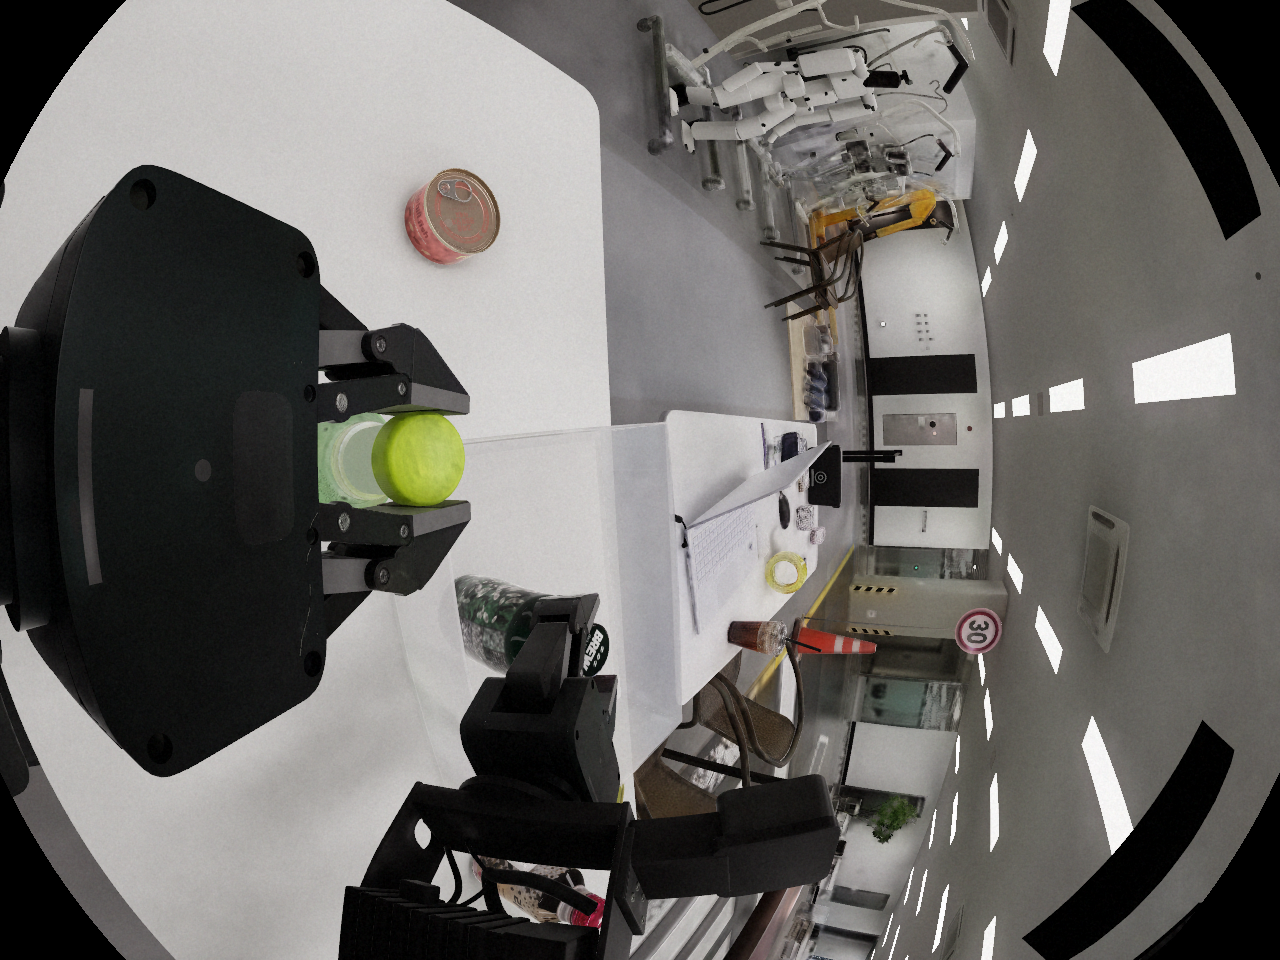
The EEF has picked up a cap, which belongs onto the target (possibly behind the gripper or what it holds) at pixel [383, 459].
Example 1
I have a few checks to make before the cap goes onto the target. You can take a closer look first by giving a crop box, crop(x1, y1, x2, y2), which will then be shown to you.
crop(310, 400, 460, 550)
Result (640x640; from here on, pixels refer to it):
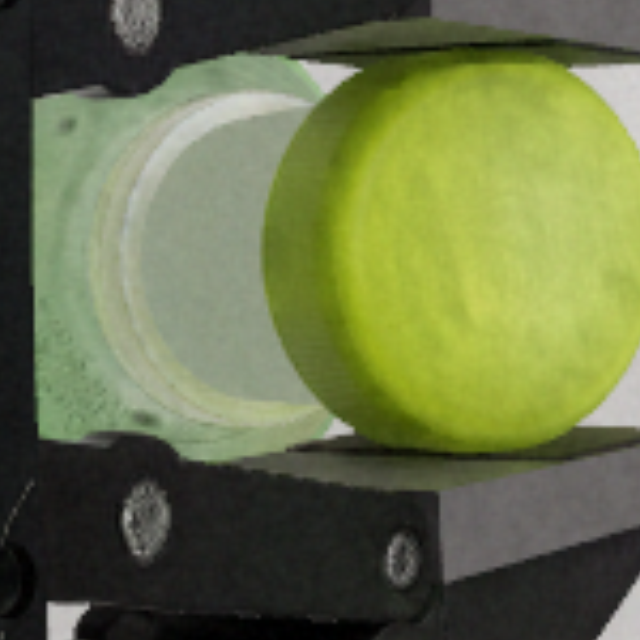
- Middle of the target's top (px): (313, 255)
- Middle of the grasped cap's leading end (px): (435, 251)
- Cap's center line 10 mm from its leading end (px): (498, 249)
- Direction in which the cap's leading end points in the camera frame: [-0.82, -0.02, 0.57]
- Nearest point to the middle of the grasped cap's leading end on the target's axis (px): (455, 248)
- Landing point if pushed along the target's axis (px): (294, 259)
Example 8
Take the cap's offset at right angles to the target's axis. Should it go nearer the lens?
No
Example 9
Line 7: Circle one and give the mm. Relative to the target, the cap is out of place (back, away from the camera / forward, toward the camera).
Forward, toward the camera, 1.9 mm
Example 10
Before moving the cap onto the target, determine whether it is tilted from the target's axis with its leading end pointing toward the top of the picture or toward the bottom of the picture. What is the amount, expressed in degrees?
0°
